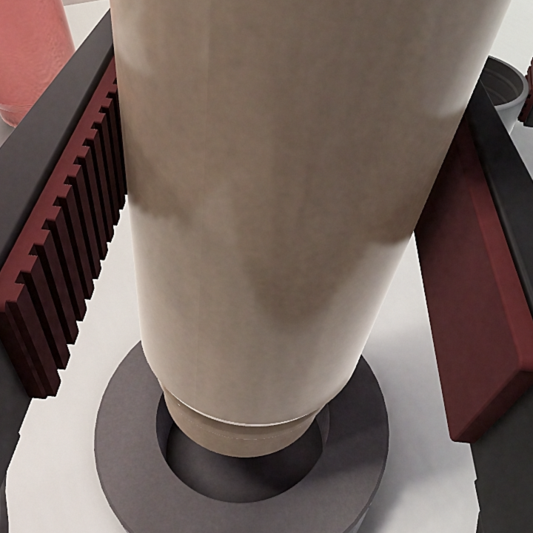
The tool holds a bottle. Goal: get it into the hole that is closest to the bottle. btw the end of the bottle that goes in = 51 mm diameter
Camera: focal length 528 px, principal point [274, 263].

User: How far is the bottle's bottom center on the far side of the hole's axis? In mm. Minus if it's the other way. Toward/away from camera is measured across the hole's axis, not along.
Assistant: 4

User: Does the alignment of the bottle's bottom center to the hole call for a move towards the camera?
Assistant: yes

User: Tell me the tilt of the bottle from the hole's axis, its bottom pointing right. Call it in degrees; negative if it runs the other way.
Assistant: -6

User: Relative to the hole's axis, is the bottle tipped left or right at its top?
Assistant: right

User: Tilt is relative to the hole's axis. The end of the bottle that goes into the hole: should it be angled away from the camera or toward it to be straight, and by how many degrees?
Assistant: Away from the camera, 2°

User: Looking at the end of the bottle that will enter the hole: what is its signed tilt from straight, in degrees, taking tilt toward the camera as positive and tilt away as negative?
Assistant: 2°
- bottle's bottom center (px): [243, 381]
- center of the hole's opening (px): [243, 412]
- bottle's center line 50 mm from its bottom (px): [261, 267]
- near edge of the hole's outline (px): [247, 502]
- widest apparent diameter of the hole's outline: 174 px
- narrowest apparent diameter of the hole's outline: 162 px
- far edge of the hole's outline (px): [240, 340]
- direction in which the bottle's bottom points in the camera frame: [-0.13, 0.69, 0.71]
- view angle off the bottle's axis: 32°
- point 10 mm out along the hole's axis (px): [242, 397]
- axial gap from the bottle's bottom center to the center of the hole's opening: 12 mm
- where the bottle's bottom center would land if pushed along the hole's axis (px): [244, 400]
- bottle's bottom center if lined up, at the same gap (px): [242, 394]
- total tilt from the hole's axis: 6°
